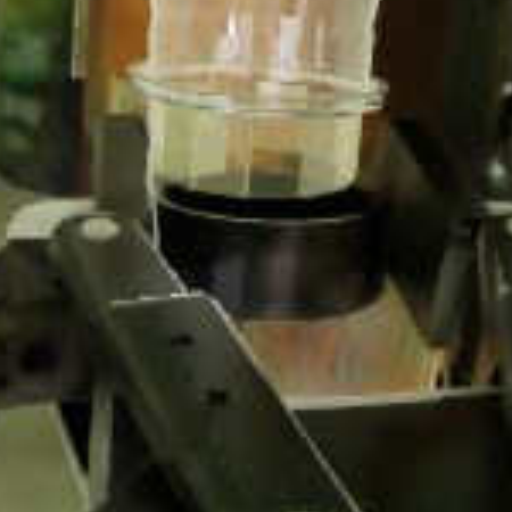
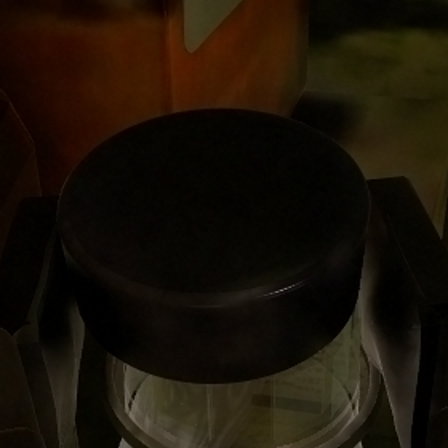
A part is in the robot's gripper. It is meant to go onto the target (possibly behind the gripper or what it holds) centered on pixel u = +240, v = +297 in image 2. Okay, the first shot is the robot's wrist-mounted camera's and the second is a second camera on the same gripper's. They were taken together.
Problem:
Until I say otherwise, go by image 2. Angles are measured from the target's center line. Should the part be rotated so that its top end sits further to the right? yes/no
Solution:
yes
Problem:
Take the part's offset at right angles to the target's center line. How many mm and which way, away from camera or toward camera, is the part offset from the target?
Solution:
0.7 mm toward the camera.
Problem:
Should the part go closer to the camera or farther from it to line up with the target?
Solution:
Farther
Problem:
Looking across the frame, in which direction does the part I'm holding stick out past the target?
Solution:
To the left.
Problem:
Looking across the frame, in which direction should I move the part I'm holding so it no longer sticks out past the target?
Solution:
To the right.
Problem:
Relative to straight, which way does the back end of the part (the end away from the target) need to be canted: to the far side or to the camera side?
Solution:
Far side
